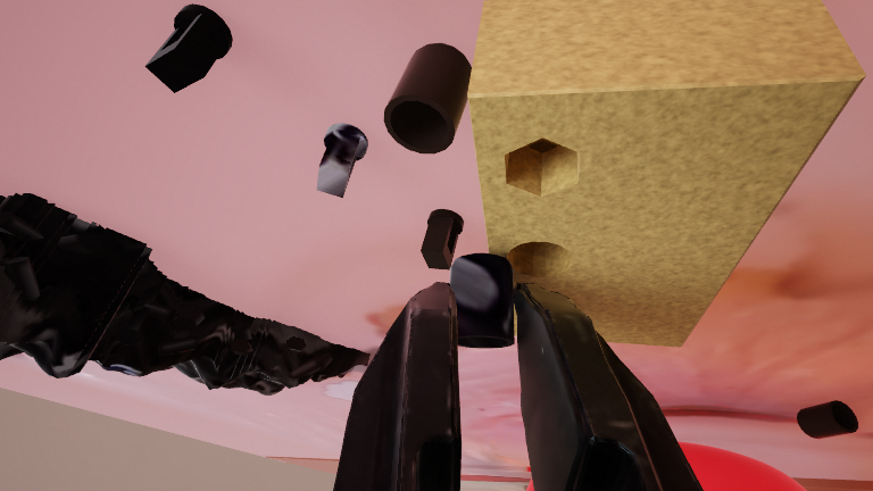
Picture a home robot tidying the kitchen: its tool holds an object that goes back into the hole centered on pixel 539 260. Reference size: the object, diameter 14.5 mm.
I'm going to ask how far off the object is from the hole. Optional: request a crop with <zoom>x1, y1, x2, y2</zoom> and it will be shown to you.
<zoom>340, 150, 630, 440</zoom>
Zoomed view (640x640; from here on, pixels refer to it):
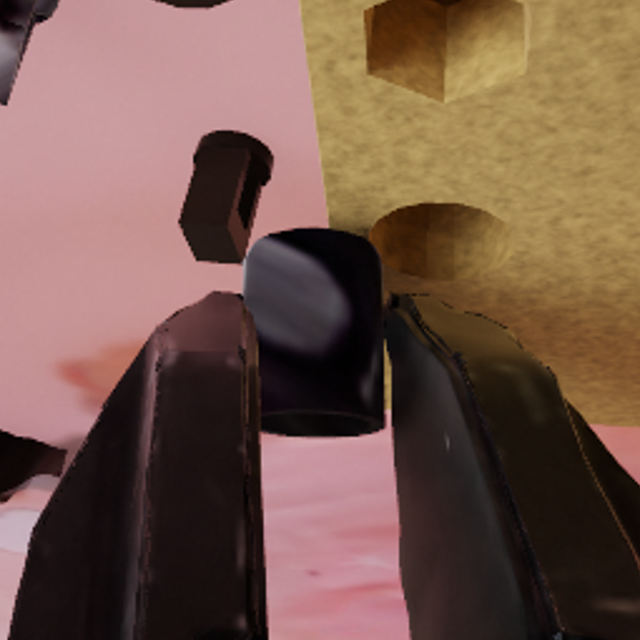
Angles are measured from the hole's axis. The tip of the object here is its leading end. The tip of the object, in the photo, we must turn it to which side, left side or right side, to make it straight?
right
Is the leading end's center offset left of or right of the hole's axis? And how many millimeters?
Left, 14 mm
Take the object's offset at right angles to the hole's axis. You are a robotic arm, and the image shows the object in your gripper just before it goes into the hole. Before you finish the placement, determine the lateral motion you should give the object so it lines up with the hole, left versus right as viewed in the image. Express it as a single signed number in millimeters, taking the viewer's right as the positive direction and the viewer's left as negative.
+14 mm
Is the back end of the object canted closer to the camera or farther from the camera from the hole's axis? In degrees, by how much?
Farther, 11.8°
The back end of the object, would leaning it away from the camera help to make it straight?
No
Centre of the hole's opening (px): [440, 243]
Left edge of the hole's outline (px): [367, 238]
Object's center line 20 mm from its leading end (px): [311, 424]
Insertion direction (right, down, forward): [0.15, -0.82, 0.55]
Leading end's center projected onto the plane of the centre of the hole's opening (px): [313, 227]
